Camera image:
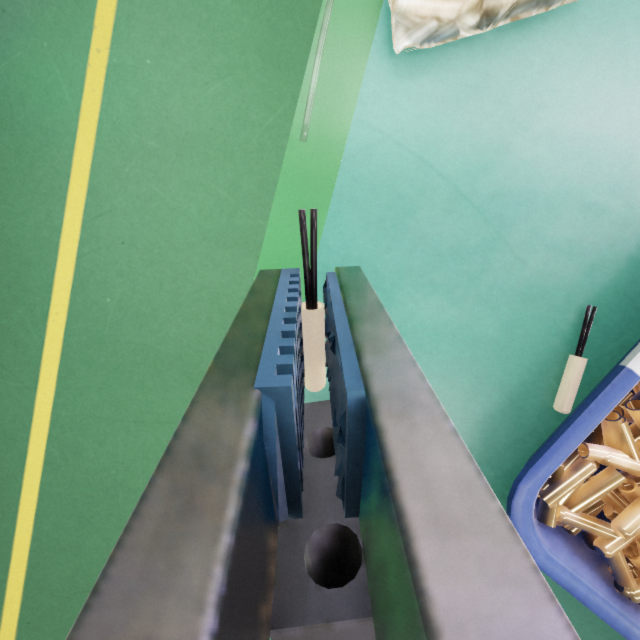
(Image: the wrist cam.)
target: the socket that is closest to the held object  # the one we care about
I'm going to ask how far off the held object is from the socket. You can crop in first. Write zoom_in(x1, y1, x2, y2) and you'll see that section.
zoom_in(140, 260, 410, 530)
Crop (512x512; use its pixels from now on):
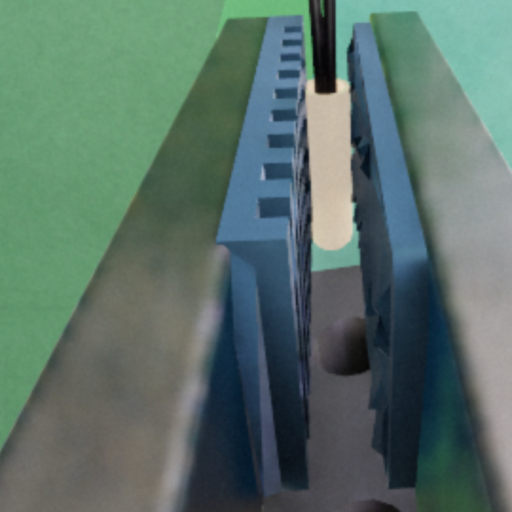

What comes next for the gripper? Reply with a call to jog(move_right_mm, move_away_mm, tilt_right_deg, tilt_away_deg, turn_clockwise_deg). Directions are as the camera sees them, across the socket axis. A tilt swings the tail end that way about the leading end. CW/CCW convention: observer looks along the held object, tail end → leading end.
jog(0.1, 1.0, -6, 5, 0)

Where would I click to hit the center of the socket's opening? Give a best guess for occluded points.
[350, 344]

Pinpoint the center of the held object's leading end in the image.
[332, 241]

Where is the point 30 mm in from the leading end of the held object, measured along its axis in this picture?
[323, 30]

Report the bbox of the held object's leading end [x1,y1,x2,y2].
[311, 229, 352, 254]

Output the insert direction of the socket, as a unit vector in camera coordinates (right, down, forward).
[0.14, 0.92, 0.37]

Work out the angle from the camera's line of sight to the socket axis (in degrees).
47 degrees

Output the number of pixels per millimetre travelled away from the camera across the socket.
4.9

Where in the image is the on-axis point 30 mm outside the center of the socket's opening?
[320, 168]

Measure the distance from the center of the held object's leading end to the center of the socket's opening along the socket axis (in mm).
19.2 mm

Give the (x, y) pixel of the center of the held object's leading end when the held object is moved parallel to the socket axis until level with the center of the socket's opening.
[350, 349]

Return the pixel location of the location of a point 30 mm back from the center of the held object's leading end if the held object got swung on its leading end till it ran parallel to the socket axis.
[294, 27]
